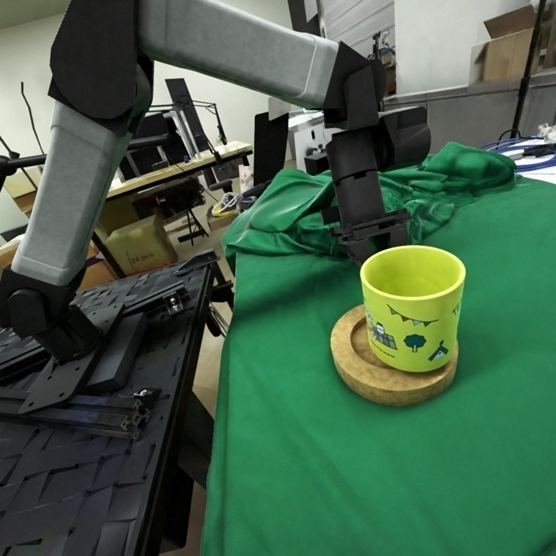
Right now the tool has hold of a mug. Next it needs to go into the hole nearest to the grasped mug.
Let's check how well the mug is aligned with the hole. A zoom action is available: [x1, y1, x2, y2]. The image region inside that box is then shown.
[286, 220, 556, 490]
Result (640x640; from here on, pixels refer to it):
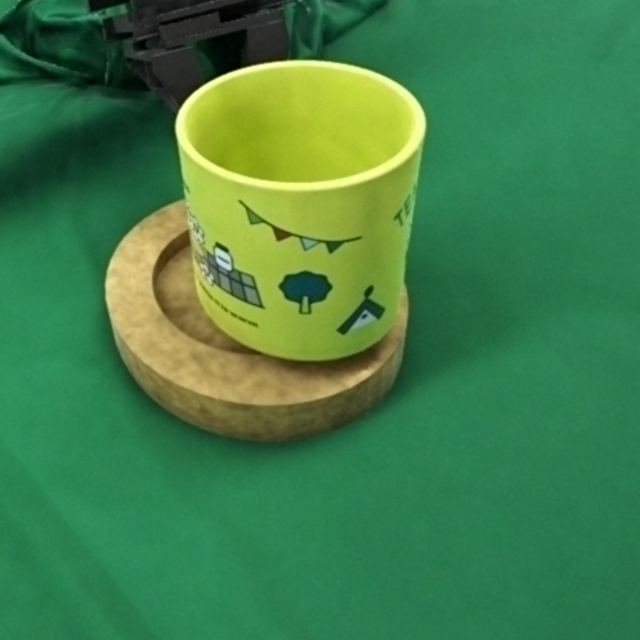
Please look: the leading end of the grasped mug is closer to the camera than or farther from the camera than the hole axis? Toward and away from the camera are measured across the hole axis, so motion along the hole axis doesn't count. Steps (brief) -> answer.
Leading end at (291, 286), hole at (243, 278)
Gap along the axis ≈ 12.1 mm
Pushed straight in, it lands at (291, 304)
Its miss has a component of 22.9 px closer to the camera
Scale that way ≈ 1.58 px/mm
Offset = 22.9 / 1.58 = 14.5 mm
Answer: closer
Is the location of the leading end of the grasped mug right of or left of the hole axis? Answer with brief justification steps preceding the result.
Leading end at (291, 286), hole at (243, 278)
Gap along the axis ≈ 12.1 mm
Pushed straight in, it lands at (291, 304)
Its miss has a component of 47.4 px right
Scale that way ≈ 2.25 px/mm
Offset = 47.4 / 2.25 = 21.1 mm
Answer: right
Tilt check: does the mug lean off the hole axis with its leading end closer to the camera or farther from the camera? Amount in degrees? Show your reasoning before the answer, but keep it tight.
If it were straight, the mug would be seen about 42° from end-on
It's seen about 42° from end-on
Its top leans 42 - 42 = 0°
Answer: 0°
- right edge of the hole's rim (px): (345, 283)
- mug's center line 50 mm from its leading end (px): (291, 205)
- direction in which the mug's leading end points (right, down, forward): [0.26, 0.81, 0.53]
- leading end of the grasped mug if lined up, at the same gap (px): (242, 262)
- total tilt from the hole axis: 1°
